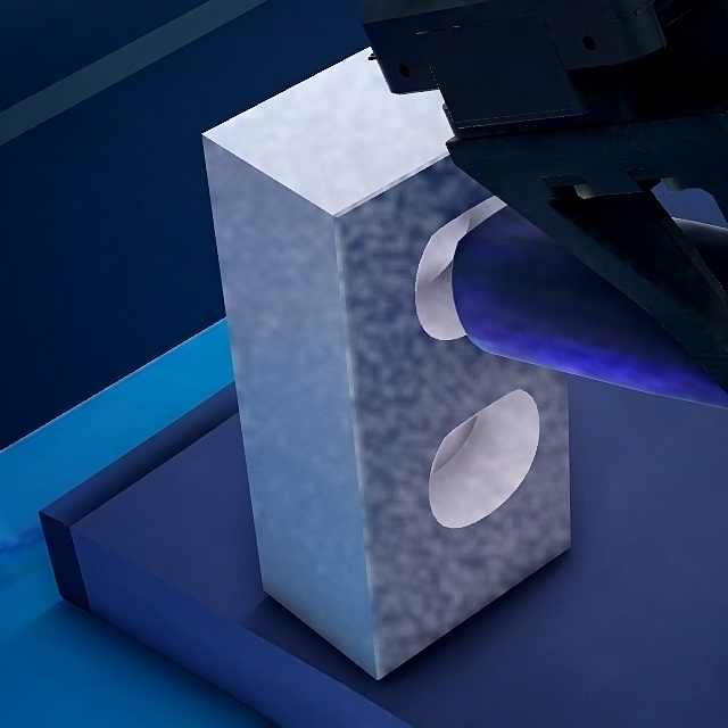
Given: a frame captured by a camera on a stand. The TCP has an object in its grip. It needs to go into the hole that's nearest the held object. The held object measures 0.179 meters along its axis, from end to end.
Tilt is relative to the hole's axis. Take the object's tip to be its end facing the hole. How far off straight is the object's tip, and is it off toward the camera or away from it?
10°, away from the camera
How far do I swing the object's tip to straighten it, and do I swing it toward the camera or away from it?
10°, toward the camera
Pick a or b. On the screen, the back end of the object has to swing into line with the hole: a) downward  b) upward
a
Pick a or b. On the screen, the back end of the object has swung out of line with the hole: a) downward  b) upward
b
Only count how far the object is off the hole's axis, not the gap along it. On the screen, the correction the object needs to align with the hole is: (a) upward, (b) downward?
(b) downward
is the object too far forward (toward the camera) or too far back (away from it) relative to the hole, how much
too far back, 2.3 mm
